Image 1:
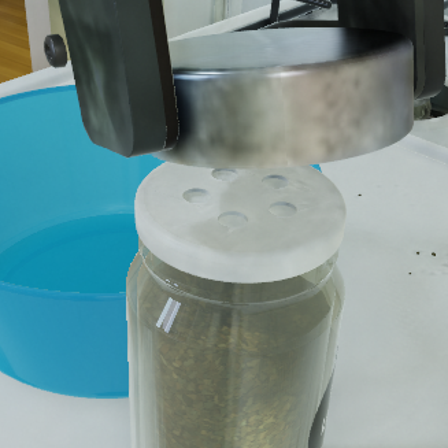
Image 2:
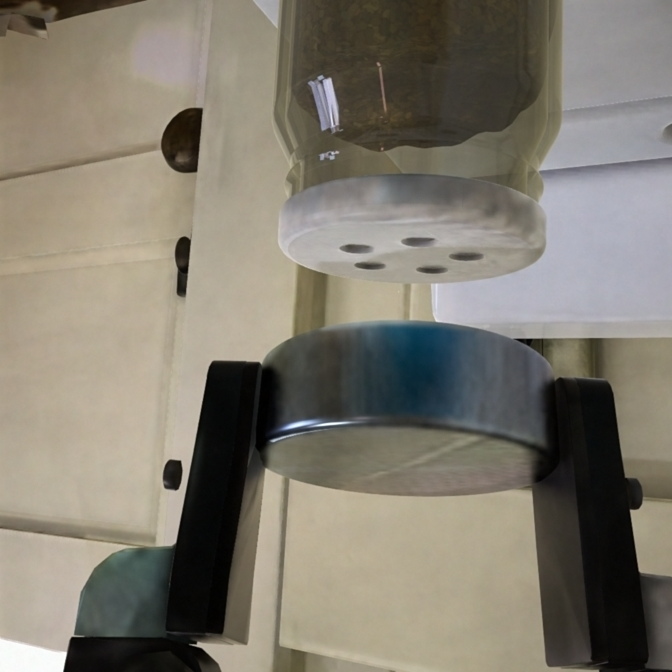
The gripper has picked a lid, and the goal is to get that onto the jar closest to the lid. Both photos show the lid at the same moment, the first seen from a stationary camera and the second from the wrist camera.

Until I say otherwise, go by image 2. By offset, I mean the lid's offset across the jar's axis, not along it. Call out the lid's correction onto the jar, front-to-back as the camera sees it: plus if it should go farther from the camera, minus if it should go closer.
-8.8 mm
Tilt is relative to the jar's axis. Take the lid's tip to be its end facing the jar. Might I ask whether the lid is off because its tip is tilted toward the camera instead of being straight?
No
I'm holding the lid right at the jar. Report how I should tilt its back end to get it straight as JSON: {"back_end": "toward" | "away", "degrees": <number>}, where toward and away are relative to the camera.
{"back_end": "away", "degrees": 15}
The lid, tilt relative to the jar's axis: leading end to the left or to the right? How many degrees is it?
1° left
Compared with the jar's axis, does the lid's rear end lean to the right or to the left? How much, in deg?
1° right
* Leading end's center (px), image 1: (277, 131)
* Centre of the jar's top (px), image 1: (242, 195)
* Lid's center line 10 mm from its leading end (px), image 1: (272, 70)
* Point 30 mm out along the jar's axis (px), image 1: (252, 38)
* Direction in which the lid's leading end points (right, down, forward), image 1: [0.05, 0.94, 0.34]
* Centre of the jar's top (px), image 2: (408, 257)
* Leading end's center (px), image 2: (404, 378)
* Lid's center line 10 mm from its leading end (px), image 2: (402, 441)
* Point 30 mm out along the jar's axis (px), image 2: (401, 464)
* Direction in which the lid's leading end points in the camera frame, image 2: [0.06, -0.92, 0.40]
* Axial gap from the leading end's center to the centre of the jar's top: 17.1 mm
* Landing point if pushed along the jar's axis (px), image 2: (408, 271)
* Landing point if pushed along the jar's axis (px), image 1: (269, 218)
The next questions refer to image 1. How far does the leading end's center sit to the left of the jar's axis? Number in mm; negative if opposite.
-5.2
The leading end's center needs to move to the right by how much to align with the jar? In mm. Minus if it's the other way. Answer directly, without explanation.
-5.2
